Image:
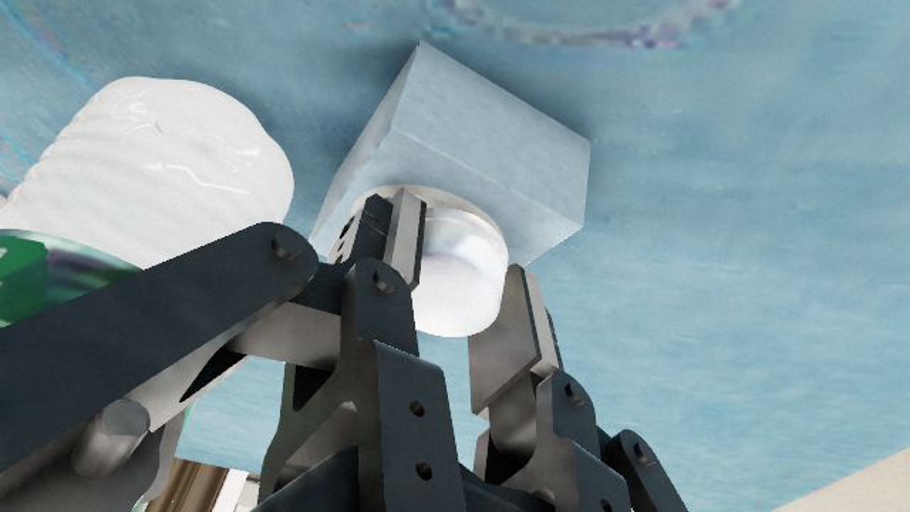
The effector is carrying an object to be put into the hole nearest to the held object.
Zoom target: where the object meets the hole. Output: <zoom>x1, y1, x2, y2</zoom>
<zoom>350, 100, 670, 420</zoom>
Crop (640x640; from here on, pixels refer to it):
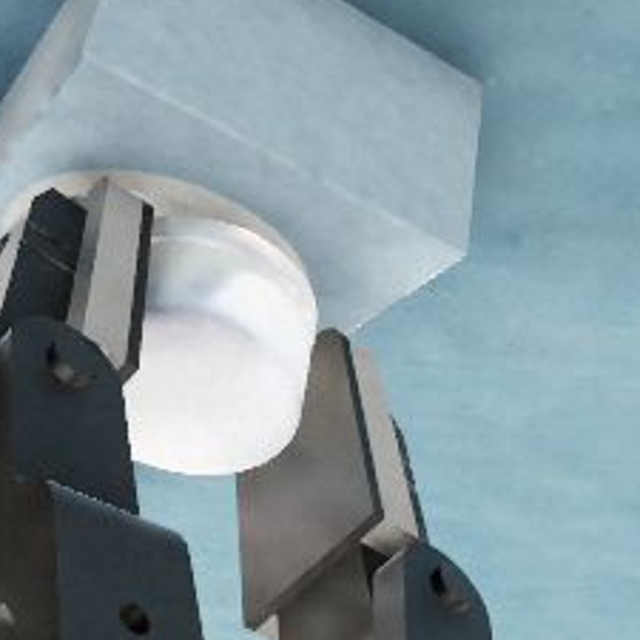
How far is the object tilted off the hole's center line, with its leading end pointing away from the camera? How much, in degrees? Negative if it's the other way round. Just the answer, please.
+11
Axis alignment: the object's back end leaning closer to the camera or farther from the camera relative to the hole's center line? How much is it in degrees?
Closer, 11°
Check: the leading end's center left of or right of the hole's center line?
Right
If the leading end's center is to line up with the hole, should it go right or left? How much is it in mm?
Left, 7.3 mm
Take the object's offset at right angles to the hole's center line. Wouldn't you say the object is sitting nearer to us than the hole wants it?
Yes
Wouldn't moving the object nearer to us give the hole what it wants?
No
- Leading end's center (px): (205, 296)
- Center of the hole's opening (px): (155, 273)
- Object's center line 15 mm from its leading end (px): (183, 380)
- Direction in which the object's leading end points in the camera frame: [0.18, -0.71, 0.69]
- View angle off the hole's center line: 57°
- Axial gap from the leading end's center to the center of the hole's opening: 4.7 mm
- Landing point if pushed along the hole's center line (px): (211, 267)
